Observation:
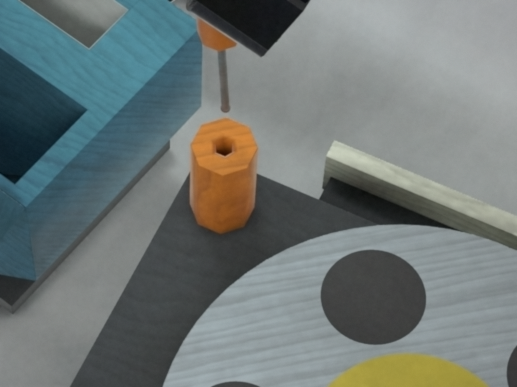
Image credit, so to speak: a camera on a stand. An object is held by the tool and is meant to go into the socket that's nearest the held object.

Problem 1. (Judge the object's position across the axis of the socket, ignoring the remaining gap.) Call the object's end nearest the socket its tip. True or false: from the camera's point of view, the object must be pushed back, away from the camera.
False
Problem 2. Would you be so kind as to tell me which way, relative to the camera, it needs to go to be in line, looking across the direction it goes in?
Toward the camera
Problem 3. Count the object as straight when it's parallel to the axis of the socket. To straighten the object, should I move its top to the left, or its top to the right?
Top to the right
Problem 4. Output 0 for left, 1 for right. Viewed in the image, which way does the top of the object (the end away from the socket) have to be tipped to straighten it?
1
